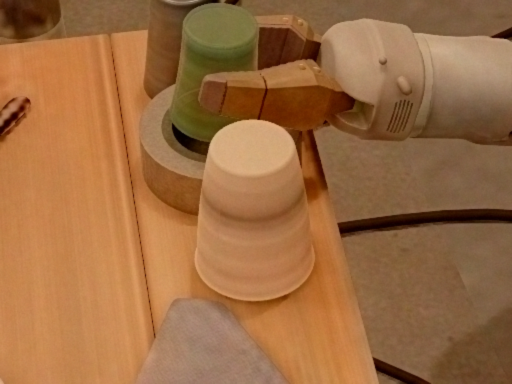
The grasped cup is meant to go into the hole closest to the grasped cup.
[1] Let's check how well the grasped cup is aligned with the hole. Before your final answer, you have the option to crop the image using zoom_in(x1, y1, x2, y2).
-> zoom_in(90, 0, 320, 230)
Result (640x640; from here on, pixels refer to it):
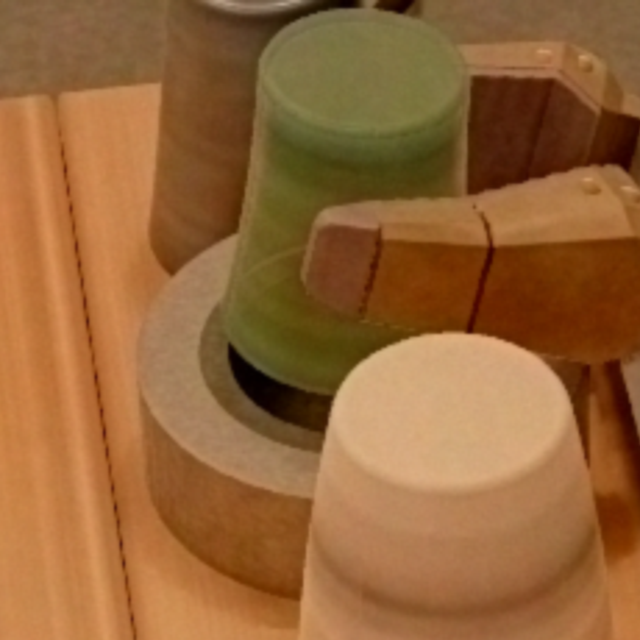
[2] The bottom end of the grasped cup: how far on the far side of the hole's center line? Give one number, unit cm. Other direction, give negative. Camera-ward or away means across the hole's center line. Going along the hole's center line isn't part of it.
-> 0.51
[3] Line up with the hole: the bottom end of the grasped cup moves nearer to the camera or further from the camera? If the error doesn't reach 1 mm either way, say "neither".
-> Nearer
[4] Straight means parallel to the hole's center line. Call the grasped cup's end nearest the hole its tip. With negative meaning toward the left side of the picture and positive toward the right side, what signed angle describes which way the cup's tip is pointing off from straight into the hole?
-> -5°
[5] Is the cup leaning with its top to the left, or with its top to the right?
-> Top to the right
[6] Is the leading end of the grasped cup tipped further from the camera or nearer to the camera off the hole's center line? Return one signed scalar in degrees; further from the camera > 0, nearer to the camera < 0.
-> -1
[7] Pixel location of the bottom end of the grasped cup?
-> (347, 317)
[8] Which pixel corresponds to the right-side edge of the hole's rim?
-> (497, 341)
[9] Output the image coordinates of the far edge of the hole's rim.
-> (359, 261)
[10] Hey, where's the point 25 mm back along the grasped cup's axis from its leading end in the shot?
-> (352, 245)
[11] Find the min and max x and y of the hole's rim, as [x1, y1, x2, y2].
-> [228, 261, 496, 435]
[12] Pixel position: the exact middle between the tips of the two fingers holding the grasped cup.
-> (286, 178)
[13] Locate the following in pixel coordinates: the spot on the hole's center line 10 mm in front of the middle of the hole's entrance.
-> (361, 318)
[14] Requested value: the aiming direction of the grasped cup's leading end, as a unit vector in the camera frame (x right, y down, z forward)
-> [-0.07, 0.75, 0.66]
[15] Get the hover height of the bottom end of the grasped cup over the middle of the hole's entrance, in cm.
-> 0.65 cm
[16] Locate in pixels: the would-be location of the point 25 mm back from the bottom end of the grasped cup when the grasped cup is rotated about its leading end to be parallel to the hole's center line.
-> (344, 246)
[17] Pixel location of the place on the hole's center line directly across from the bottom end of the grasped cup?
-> (362, 328)
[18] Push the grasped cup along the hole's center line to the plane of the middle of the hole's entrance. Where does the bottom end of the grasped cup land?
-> (348, 335)
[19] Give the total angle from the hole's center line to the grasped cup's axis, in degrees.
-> 5°
